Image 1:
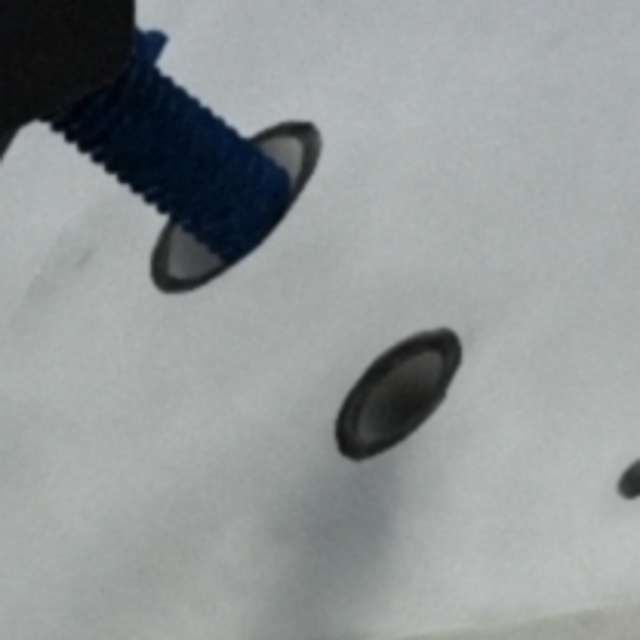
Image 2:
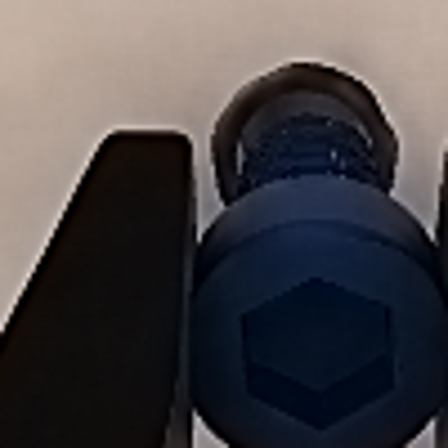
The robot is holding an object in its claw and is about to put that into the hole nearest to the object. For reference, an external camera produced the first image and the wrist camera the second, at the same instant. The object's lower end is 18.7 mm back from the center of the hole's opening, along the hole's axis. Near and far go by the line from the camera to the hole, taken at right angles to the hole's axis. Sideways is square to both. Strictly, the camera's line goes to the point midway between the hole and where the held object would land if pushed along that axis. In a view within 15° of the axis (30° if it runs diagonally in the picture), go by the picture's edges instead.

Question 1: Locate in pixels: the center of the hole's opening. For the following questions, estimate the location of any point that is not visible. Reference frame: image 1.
[396, 392]

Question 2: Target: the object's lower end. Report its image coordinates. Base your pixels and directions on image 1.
[256, 217]

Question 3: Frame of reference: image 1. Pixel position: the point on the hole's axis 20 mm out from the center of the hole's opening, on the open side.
[223, 227]

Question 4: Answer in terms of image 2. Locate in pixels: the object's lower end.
[310, 180]

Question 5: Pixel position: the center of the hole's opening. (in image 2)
[304, 157]

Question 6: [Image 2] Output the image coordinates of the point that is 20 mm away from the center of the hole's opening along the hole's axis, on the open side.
[307, 222]

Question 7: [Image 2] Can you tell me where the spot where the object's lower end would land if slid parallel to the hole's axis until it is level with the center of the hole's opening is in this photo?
[306, 124]

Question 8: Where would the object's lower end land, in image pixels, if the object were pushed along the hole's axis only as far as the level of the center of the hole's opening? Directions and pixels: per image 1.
[416, 371]

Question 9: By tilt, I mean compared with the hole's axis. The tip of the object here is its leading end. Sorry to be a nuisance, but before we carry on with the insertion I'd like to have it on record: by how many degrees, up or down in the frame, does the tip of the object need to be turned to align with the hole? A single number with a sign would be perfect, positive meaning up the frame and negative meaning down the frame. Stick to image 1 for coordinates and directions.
-5°

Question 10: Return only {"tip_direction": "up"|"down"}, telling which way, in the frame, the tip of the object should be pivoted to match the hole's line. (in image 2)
{"tip_direction": "down"}

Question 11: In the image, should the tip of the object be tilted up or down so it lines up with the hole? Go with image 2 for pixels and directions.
down

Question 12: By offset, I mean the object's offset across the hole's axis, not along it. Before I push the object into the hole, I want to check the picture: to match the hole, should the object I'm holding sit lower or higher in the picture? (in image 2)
lower
